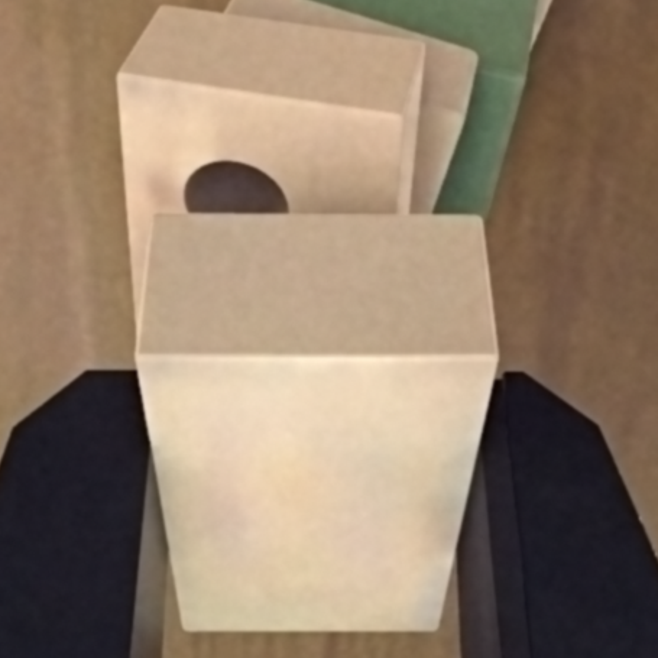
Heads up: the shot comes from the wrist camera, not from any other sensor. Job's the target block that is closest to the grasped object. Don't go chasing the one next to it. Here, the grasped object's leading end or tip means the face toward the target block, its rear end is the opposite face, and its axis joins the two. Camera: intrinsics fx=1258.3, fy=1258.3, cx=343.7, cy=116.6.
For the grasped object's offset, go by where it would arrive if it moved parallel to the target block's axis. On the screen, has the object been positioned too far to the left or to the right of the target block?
It has been positioned too far to the right.
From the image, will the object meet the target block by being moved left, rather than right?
Yes
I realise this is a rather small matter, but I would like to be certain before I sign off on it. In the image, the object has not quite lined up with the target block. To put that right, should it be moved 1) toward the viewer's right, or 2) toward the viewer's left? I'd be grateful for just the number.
2
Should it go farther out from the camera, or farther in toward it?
Farther out from the camera, 2.3 mm.
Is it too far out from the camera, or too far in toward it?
Too far in toward the camera, 2.3 mm.
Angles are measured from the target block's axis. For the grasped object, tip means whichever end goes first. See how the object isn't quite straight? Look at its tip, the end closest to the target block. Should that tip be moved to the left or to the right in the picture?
Right
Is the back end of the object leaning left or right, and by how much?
Right, 15°
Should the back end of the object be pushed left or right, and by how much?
Left, 15°
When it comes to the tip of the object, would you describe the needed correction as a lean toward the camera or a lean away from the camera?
Away
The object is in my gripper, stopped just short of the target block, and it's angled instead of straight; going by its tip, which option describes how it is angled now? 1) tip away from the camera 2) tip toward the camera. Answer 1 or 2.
2
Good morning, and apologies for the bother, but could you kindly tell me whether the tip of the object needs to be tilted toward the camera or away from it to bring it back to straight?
Away
